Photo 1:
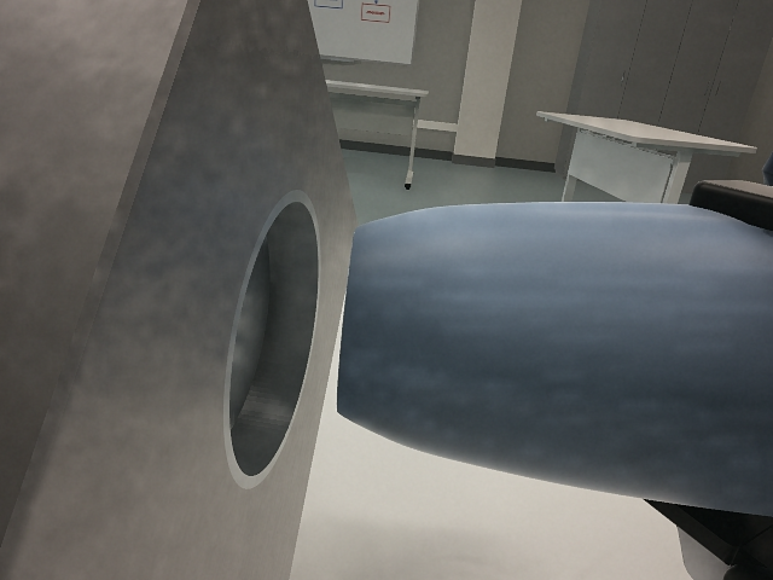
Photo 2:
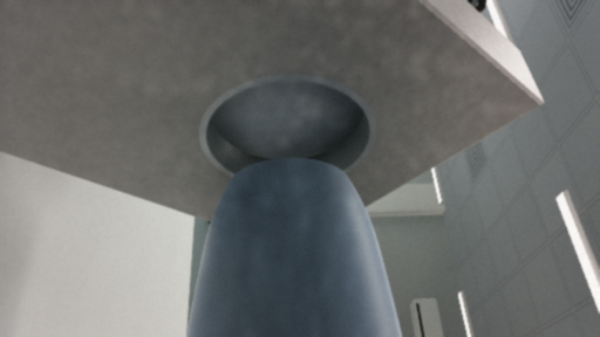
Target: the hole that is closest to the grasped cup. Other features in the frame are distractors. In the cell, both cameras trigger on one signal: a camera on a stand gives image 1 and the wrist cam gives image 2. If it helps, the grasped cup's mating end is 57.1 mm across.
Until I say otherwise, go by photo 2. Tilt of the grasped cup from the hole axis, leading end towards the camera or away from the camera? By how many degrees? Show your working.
Leading end at [289, 186]
50 mm back along its center line: [293, 318]
If it were straight, that would be at [294, 312]
The difference has a component of 6.4 px away from the camera
At about 1.01 px/mm, that's 6.4 / 1.01 = 6.3 mm
Its back end leans asin(6.3 / 50) = 7° that way, so its leading end points towards the camera
Answer: 7° towards
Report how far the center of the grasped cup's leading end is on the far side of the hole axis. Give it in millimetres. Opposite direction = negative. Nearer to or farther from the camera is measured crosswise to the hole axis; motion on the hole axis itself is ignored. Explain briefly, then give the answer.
Photo 2: leading end at [289, 186], hole at [288, 140]
Photo 1: leading end at [346, 318], hole at [283, 336]
Let g be the gap along the axis, d the offset away from photo 2's camera, and s the offset to the right in photo 2
s ≈ -0.4 mm
In photo 2 it looks 18.1 mm out along the axis: 0.77 g + 0.63 d = 18.1
In photo 1 it looks 14.6 mm out along the axis: 0.97 g + 0.23 d - 0.13 s = 14.6
Solving: g = 11.5 mm, d = 14.6 mm
Answer: +14.6
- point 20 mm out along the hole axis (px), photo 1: [369, 349]
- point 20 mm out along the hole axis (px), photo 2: [290, 183]
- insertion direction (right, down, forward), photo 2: [-0.05, -0.81, 0.59]
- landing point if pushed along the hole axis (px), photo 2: [288, 162]
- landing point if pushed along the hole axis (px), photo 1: [301, 312]
